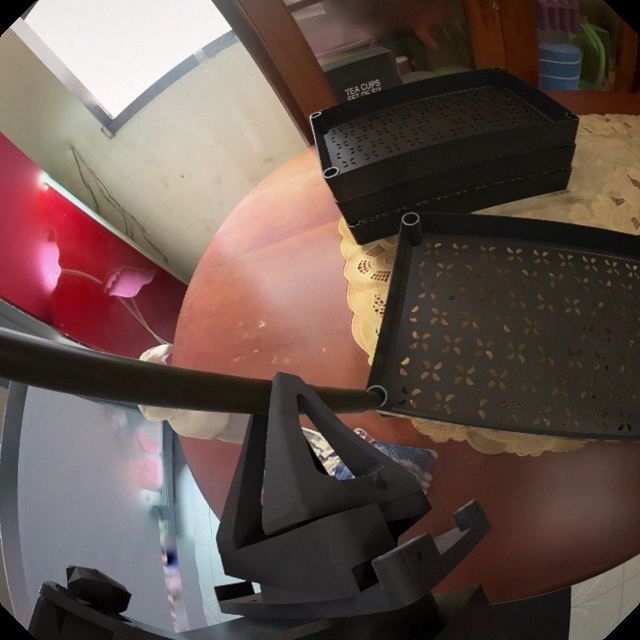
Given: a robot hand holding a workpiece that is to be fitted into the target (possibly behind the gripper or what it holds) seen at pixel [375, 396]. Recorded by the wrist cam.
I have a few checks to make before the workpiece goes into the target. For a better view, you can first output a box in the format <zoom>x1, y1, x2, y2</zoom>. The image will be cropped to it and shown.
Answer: <zoom>320, 340, 420, 440</zoom>
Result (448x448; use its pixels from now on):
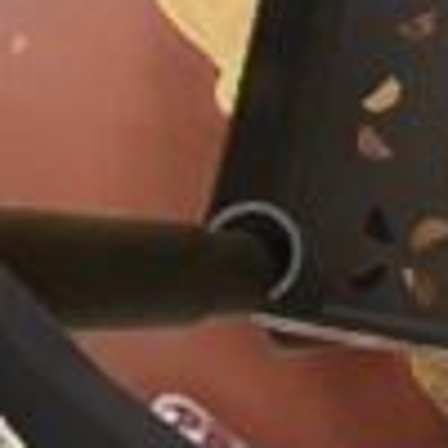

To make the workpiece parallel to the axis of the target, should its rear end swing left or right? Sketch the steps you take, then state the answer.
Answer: Leading end at (239, 275)
50 mm back along its center line: (20, 270)
If it were straight, that would be at (149, 205)
The difference has a component of 140.7 px left
At about 7.74 px/mm, that's 140.7 / 7.74 = 18.2 mm
Its rear end leans asin(18.2 / 50) = 21° that way, so its leading end points right
Answer: right

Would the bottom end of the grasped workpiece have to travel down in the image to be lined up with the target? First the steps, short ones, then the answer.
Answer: Leading end at (239, 275), target at (249, 254)
Gap along the axis ≈ 9.6 mm
Pushed straight in, it lands at (252, 285)
Its miss has a component of 31.1 px down in the image
Scale that way ≈ 6.0 px/mm
Offset = 31.1 / 6.0 = 5.2 mm
Answer: no

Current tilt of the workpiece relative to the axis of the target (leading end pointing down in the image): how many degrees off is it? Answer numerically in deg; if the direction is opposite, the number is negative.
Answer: -7
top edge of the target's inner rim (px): (247, 212)
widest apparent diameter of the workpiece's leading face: 87 px
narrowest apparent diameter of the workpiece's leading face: 73 px
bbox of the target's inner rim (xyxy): [208, 212, 291, 296]
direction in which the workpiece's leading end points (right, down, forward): [0.69, 0.22, 0.69]
